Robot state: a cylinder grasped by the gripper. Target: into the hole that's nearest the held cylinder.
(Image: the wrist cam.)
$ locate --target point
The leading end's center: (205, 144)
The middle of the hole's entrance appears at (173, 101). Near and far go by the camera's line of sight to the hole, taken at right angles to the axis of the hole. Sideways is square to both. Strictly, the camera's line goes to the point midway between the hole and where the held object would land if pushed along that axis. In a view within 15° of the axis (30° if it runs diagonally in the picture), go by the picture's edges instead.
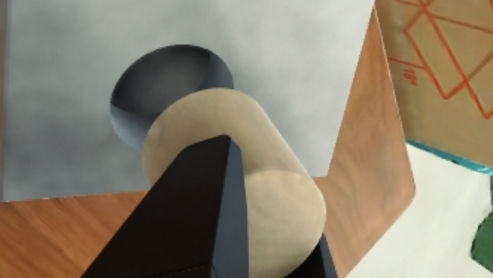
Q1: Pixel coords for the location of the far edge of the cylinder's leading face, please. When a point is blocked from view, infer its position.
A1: (229, 187)
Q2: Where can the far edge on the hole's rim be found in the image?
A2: (197, 144)
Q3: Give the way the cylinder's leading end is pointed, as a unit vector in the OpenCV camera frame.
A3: [-0.34, -0.47, 0.81]
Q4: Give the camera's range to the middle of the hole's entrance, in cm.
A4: 18.4 cm
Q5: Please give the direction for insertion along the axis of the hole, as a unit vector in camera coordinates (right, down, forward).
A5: [-0.33, -0.47, 0.81]
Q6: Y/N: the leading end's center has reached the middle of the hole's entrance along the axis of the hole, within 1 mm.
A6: No
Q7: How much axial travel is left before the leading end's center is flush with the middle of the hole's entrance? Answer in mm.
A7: 17.6 mm
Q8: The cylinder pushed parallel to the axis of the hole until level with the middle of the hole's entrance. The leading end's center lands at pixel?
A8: (182, 102)
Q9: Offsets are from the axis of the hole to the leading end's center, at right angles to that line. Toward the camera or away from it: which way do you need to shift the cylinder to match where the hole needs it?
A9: Toward
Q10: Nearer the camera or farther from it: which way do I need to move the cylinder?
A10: Nearer the camera.
